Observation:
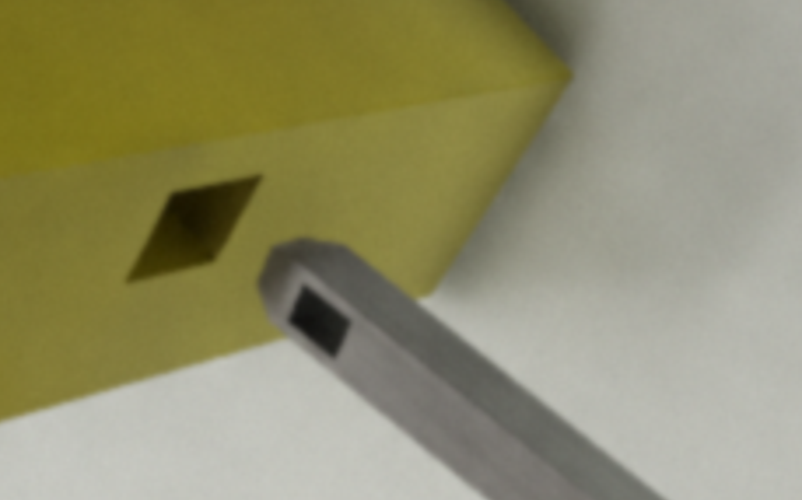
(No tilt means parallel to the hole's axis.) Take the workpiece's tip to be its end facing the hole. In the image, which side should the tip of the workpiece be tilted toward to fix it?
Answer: Right
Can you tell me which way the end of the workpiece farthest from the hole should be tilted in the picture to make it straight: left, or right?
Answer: Left
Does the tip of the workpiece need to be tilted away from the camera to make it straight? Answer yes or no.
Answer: no
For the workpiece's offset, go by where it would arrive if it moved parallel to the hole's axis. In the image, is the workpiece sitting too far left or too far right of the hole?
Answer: Right
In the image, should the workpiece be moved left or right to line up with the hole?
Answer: Left
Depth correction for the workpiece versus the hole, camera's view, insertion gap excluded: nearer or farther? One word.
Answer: farther
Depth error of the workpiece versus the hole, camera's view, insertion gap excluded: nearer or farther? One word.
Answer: nearer
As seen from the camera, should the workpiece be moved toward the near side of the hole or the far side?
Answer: far
